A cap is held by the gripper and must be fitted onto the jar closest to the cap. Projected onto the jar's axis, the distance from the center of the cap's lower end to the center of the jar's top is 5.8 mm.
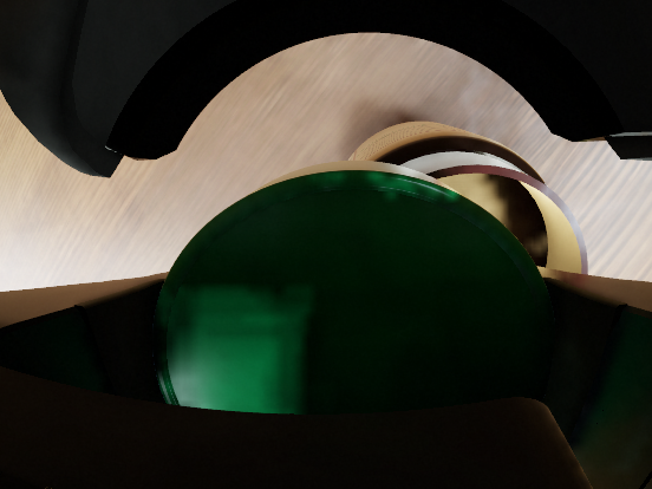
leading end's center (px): x=354, y=329
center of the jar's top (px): x=465, y=301
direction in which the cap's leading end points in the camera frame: [0.06, -0.03, 1.00]
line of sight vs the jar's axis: 32°
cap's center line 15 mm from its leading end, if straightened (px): x=352, y=375
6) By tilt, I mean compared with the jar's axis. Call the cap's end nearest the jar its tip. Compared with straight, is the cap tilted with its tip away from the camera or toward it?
It's tilted with its tip away from the camera.
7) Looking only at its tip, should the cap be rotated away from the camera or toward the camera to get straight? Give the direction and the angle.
Toward the camera, 6°
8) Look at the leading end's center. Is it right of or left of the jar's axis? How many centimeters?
2.33 cm left
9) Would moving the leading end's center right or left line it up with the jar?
right
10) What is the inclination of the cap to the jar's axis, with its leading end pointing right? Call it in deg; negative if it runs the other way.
-2
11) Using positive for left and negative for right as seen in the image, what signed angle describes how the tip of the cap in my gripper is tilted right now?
2°
